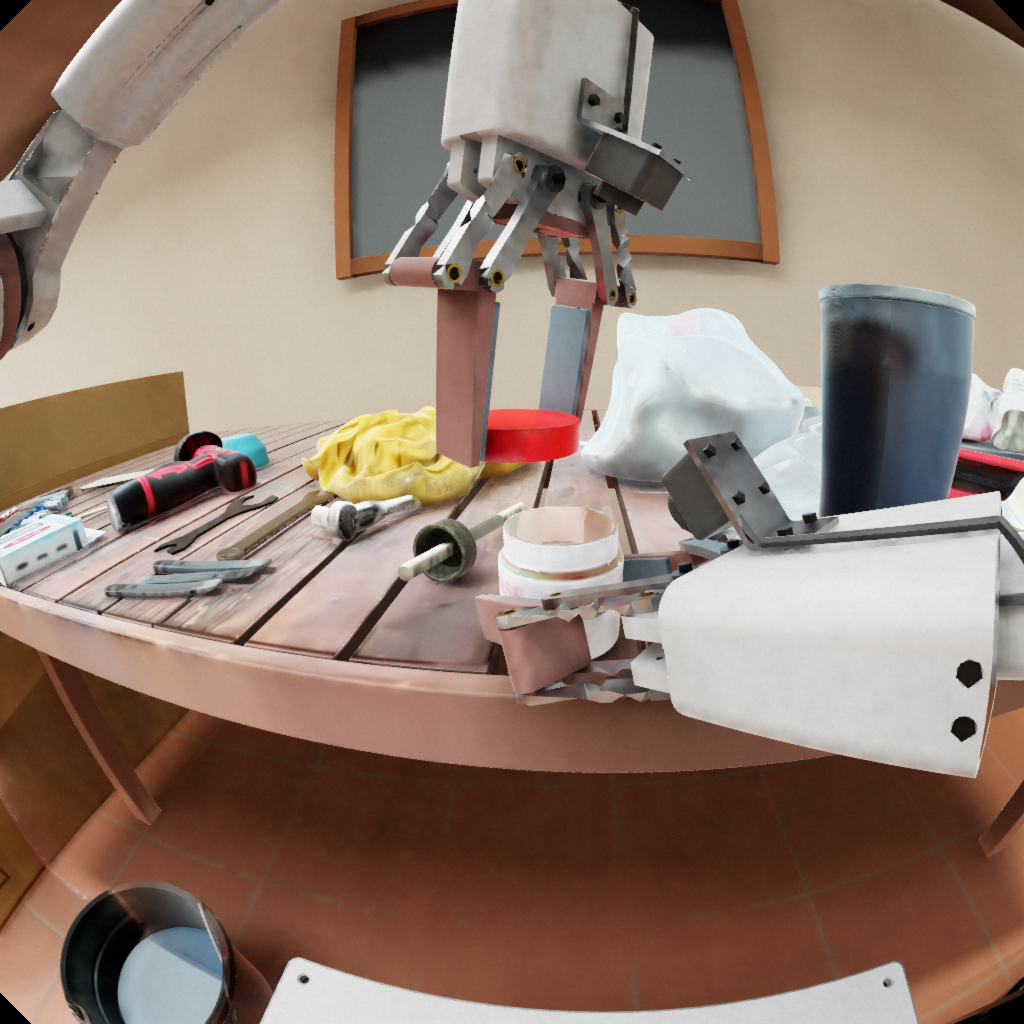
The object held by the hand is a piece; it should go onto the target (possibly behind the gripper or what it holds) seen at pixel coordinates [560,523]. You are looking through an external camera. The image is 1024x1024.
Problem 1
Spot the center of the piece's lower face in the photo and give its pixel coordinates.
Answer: [514, 446]

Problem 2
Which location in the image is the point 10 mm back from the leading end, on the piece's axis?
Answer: [514, 423]

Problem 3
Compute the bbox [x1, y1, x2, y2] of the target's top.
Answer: [502, 505, 617, 545]

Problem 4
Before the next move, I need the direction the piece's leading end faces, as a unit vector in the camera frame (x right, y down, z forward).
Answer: [0.01, 0.94, 0.35]

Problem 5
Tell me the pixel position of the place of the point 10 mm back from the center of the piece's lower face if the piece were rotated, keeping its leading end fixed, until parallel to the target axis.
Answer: [513, 423]

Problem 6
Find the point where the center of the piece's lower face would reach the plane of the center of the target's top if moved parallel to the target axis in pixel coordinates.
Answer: [517, 522]

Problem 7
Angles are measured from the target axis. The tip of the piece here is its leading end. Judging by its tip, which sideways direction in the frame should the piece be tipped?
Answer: Right

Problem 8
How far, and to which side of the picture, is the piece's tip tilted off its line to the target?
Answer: 2.4° to the left

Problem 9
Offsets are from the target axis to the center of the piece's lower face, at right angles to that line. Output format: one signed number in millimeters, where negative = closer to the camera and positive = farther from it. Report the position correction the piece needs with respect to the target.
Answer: -3

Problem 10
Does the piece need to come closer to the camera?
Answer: Yes.

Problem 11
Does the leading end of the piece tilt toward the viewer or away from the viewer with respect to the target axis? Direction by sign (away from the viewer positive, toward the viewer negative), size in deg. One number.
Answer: 1.5

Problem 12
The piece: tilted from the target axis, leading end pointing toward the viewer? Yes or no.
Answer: No
